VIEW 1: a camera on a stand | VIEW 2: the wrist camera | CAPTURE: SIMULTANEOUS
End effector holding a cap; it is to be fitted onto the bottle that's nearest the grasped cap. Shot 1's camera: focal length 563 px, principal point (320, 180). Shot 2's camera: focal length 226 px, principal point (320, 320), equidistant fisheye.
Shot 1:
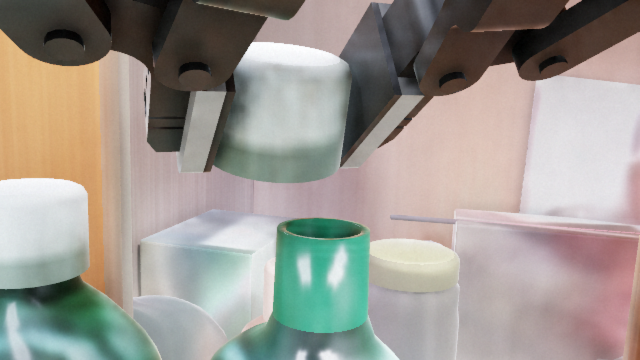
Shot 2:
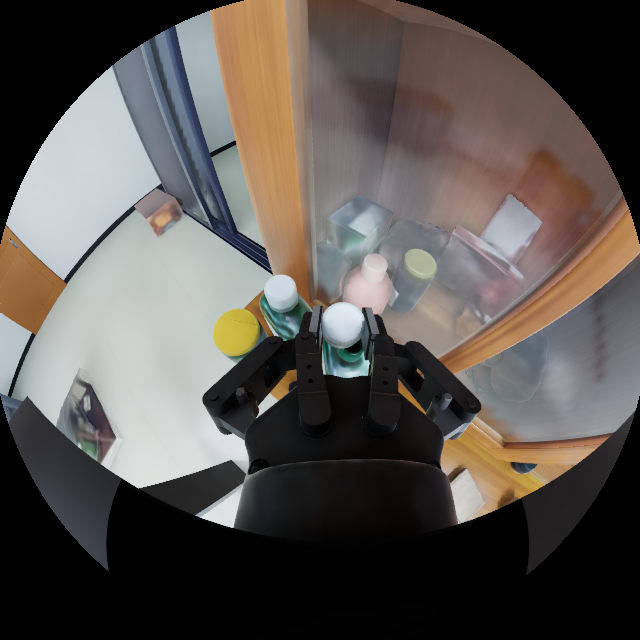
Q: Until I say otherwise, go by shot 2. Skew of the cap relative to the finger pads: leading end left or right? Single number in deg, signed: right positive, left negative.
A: 0
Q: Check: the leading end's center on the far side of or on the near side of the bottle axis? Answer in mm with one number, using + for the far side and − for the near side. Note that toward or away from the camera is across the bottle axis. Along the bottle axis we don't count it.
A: 2.1
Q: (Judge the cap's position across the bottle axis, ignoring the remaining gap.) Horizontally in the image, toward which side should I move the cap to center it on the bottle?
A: The right.
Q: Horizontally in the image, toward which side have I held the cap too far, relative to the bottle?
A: The left.
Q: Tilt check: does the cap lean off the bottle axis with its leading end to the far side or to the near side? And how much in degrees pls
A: Far side, 13°
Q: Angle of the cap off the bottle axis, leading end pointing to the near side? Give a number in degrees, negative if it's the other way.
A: -13
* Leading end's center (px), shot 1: (273, 156)
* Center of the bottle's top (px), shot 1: (323, 228)
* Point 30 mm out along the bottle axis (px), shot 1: (328, 99)
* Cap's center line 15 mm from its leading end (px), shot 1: (279, 93)
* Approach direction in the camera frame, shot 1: [-0.04, 0.99, 0.16]
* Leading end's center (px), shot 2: (341, 328)
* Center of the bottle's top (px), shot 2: (353, 342)
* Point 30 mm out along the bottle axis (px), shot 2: (358, 328)
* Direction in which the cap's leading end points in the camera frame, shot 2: [0.03, 0.19, 0.98]
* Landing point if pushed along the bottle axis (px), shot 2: (339, 336)
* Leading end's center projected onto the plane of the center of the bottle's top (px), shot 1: (272, 225)
